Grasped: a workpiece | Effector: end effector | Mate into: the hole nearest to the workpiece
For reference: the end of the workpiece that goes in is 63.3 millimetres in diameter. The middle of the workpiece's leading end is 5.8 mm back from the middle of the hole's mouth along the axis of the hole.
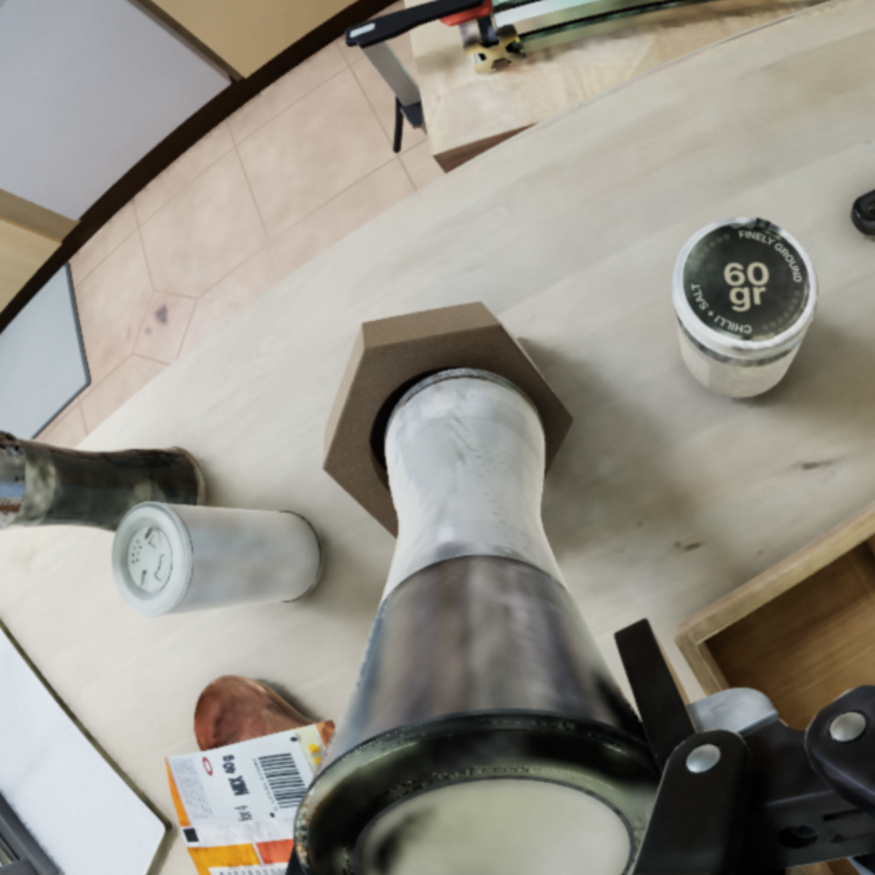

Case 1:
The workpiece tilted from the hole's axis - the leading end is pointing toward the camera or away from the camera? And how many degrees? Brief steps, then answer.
If it were straight, the workpiece would be seen about 26° from end-on
It's seen about 20° from end-on
Its tail end leans 26 - 20 = 6° toward the camera, so its leading end points away from the camera
Answer: away, 6°
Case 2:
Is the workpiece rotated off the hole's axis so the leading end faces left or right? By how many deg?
right, 6°
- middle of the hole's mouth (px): (449, 443)
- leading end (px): (464, 446)
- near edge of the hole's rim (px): (423, 372)
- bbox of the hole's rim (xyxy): [369, 366, 527, 512]
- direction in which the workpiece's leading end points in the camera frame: [-0.08, -0.48, 0.87]
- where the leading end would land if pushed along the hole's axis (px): (462, 440)
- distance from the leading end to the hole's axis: 5.3 mm
